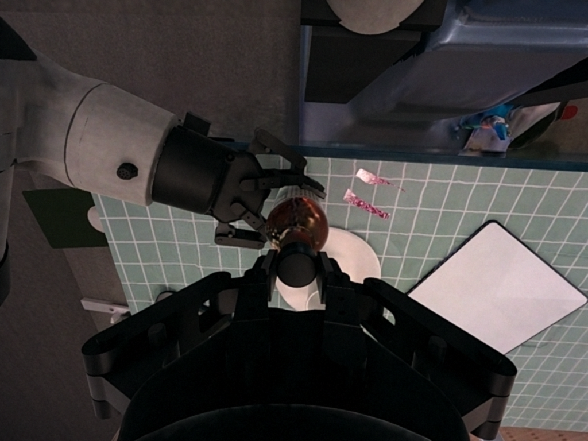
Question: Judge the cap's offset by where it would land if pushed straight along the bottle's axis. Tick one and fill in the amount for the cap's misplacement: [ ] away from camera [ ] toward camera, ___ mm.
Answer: Away from camera, 4.9 mm
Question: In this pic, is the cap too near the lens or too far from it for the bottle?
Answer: Too far
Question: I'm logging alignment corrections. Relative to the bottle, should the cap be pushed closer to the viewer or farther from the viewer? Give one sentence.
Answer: It should be pushed closer to the viewer.
